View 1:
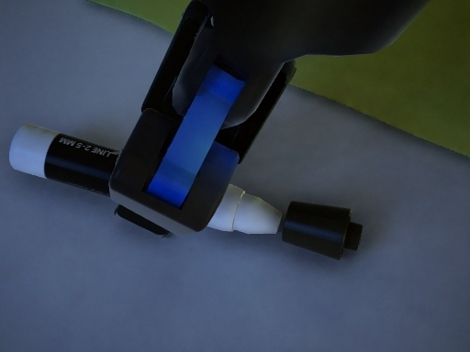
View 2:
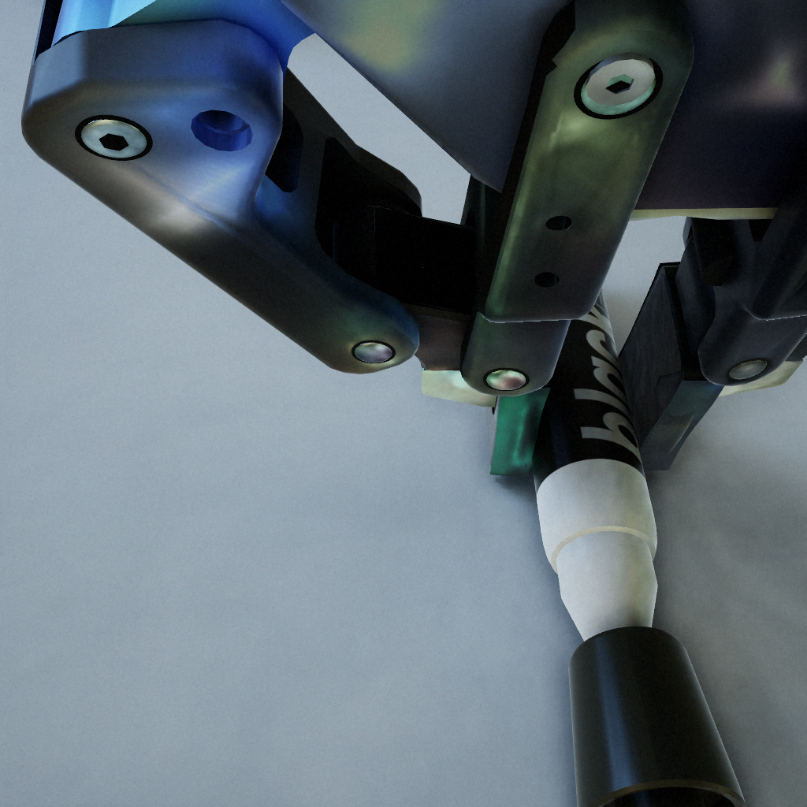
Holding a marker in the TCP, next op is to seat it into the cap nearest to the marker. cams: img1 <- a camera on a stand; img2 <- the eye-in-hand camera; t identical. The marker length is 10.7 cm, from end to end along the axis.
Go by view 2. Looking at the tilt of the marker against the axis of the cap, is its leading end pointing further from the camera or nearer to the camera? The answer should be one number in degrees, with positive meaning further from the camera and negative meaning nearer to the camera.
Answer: 4

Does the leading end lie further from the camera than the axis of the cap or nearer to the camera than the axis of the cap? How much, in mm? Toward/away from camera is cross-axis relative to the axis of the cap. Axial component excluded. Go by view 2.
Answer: further, 2.3 mm

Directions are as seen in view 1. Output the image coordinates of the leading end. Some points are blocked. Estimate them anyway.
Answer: (279, 223)

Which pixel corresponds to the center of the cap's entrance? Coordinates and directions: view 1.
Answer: (287, 221)

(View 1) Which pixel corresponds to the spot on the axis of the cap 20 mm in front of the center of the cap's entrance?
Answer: (236, 209)

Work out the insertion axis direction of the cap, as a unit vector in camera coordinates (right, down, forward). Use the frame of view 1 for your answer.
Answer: [0.96, 0.21, -0.20]

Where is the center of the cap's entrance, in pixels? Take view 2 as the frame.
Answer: (626, 660)

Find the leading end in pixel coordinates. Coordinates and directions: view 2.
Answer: (619, 650)

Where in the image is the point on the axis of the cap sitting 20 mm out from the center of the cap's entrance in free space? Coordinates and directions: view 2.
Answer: (601, 548)

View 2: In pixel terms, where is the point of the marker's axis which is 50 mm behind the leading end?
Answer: (574, 402)

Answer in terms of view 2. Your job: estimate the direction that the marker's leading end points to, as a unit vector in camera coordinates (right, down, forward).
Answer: [0.00, 0.71, -0.70]

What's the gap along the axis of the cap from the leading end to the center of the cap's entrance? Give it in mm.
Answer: 3.1 mm

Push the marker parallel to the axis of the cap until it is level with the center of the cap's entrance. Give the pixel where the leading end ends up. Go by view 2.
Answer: (623, 669)

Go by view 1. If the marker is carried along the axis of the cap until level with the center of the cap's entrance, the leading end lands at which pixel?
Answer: (286, 225)

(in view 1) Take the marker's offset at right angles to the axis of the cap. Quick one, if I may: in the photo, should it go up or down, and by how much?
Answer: Up, 1.5 mm

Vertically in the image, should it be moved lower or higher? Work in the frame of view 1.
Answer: Higher
